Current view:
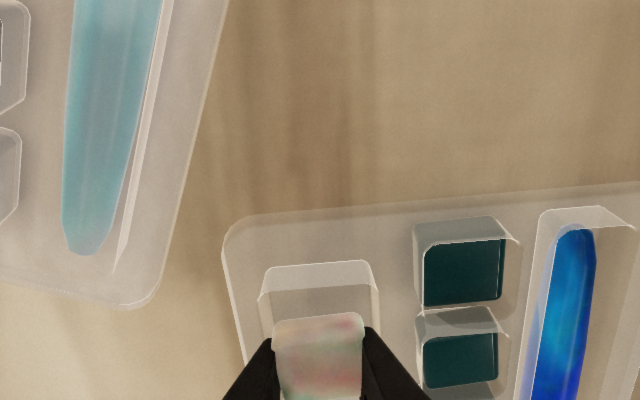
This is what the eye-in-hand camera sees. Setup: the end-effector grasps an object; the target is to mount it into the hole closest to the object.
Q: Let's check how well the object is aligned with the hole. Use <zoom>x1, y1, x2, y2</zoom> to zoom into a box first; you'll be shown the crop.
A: <zoom>190, 200, 390, 400</zoom>
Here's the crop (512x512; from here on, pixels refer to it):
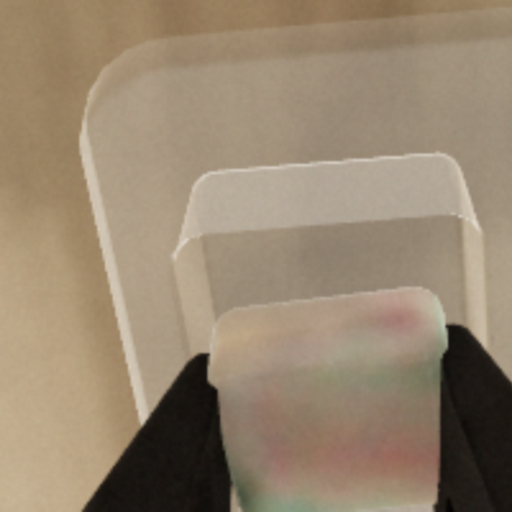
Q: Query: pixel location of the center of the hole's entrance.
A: (337, 340)
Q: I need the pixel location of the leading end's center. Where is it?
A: (337, 366)
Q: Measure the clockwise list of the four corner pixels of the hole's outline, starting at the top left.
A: (166, 240), (485, 214), (492, 430), (205, 452)
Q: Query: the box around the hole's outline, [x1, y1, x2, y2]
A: [166, 214, 492, 452]
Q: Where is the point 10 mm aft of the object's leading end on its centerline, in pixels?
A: (339, 446)
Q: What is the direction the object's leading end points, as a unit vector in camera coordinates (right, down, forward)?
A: [-0.01, -0.42, 0.91]
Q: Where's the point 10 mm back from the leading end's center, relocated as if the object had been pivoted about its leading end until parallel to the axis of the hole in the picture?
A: (340, 449)
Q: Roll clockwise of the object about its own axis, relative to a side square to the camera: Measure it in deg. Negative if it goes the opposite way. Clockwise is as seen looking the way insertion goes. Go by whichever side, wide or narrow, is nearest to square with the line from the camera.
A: -7
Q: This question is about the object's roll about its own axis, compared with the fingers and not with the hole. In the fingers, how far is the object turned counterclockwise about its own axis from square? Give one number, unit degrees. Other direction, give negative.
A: 7
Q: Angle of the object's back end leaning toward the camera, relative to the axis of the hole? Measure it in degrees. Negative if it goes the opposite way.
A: 2
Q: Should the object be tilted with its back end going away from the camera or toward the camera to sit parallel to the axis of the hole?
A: Away
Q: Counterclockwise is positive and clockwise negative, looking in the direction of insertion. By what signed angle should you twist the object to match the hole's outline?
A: -3°
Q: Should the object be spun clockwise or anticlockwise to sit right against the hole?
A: clockwise
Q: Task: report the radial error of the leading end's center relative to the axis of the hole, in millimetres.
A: 0.3 mm
